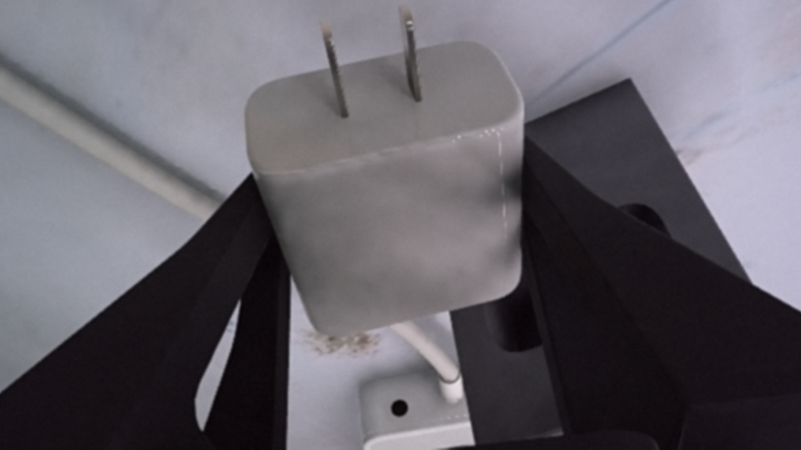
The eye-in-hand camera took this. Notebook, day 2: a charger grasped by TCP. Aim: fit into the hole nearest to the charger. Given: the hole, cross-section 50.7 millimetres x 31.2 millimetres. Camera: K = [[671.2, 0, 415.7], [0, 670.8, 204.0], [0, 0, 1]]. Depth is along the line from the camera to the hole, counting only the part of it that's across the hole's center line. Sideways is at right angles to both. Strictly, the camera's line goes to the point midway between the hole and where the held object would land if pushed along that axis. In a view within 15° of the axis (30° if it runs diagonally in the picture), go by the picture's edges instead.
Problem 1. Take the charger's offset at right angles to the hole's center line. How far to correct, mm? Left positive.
-33 mm

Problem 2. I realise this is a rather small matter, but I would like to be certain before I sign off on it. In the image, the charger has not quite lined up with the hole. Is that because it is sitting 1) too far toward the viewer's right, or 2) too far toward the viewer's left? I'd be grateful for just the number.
2

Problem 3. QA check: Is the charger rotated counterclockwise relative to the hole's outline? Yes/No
Yes

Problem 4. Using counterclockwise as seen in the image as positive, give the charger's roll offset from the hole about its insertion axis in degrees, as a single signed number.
6

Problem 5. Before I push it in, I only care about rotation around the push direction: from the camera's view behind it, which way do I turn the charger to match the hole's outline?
Clockwise

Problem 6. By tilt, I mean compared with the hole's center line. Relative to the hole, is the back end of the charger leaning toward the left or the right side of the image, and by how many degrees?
Toward the right side, 19 degrees

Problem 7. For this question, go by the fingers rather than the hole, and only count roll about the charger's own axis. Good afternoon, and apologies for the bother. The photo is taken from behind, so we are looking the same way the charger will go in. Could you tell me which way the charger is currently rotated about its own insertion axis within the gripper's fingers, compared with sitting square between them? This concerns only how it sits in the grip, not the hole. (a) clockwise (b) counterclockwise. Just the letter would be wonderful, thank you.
b
